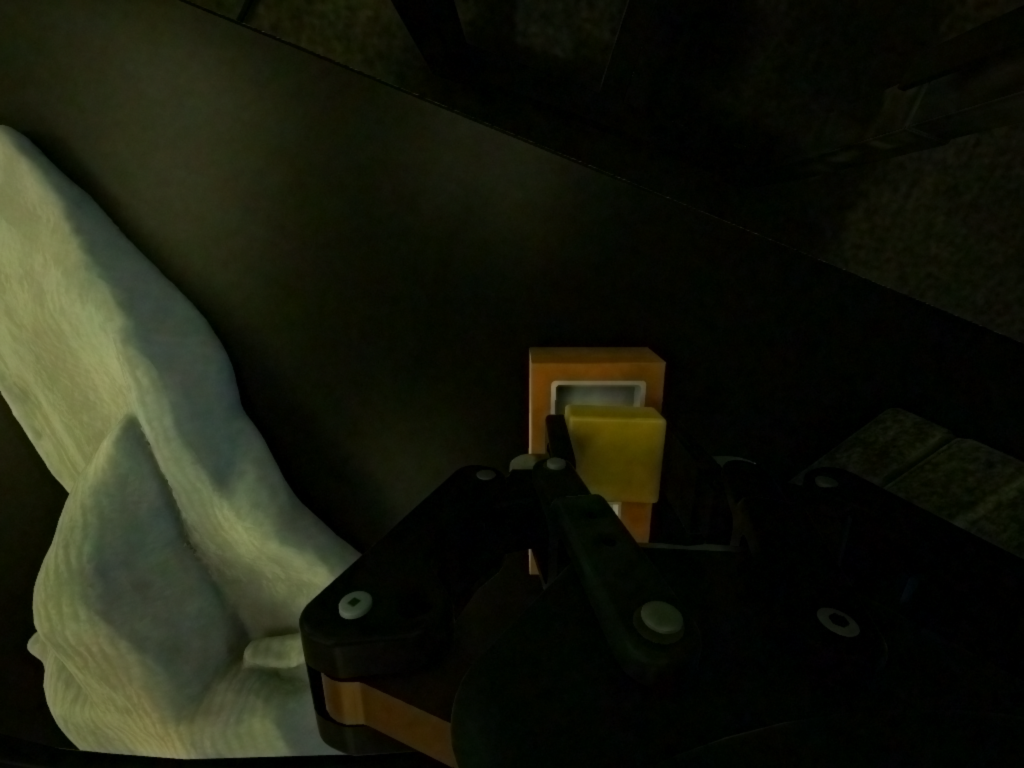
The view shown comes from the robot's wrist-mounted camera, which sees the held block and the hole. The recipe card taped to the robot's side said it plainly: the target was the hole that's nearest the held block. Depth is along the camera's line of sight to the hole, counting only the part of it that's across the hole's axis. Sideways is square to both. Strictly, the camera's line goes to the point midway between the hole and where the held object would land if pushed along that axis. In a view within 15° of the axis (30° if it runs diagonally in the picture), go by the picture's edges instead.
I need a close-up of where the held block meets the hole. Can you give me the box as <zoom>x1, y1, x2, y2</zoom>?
<zoom>540, 330, 690, 480</zoom>
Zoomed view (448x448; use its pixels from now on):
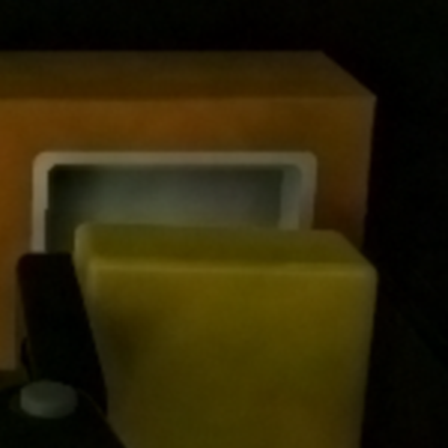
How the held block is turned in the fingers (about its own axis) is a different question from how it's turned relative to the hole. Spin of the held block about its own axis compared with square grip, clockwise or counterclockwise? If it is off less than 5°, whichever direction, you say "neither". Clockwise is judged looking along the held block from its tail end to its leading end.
neither
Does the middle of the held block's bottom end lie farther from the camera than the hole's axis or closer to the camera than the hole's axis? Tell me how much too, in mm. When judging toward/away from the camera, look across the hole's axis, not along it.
1.8 mm farther
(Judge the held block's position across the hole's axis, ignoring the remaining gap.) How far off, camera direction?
1.8 mm too far from the camera.
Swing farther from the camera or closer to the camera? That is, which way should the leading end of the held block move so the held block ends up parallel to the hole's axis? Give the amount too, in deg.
4° closer
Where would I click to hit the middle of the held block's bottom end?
[199, 342]
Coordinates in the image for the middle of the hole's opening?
[169, 275]
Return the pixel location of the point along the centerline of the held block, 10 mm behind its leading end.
[214, 372]
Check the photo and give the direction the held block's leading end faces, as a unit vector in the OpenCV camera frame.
[0.02, -0.22, 0.97]
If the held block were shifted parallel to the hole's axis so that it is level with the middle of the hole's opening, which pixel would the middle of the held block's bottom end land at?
[175, 286]
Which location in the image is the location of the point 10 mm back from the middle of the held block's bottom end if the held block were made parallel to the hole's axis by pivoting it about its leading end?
[215, 378]
